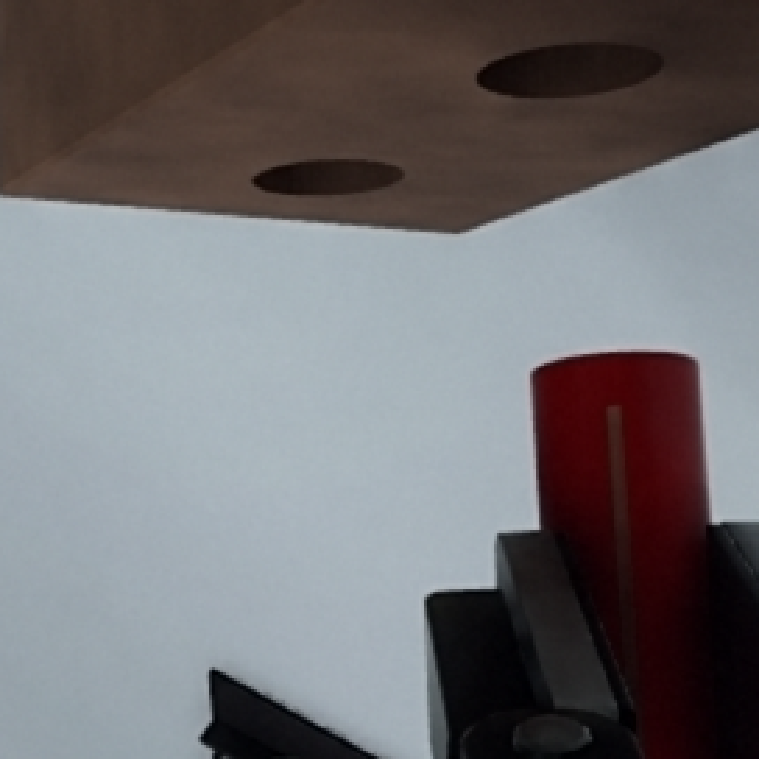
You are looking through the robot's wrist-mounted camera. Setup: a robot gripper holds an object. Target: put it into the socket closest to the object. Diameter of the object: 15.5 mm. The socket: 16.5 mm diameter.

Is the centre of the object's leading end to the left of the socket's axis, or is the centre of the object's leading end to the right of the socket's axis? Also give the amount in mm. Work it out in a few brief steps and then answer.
Leading end at [613, 366], socket at [569, 71]
Gap along the axis ≈ 25.2 mm
Pushed straight in, it lands at [597, 100]
Its miss has a component of 27.0 px to the right
Scale that way ≈ 11.13 px/mm
Offset = 27.0 / 11.13 = 2.4 mm
Answer: 2.4 mm right
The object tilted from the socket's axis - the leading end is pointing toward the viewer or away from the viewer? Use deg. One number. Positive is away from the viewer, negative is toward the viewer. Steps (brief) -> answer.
If it were straight, the object would be seen about 83° from end-on
It's seen about 79° from end-on
Its back end leans 83 - 79 = 4° toward the viewer, so its leading end points away from the viewer
Answer: 4
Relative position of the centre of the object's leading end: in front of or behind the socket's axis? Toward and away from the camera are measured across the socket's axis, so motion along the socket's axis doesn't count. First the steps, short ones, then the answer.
Leading end at [613, 366], socket at [569, 71]
Gap along the axis ≈ 25.2 mm
Pushed straight in, it lands at [597, 100]
Its miss has a component of 31.6 px away from the viewer
Scale that way ≈ 3.02 px/mm
Offset = 31.6 / 3.02 = 10.5 mm
Answer: Behind
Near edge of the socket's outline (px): [566, 43]
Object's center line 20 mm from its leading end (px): [628, 582]
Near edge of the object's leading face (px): [613, 350]
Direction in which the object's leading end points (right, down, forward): [-0.03, -0.98, 0.17]
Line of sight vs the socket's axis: 74°
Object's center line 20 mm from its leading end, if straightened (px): [627, 583]
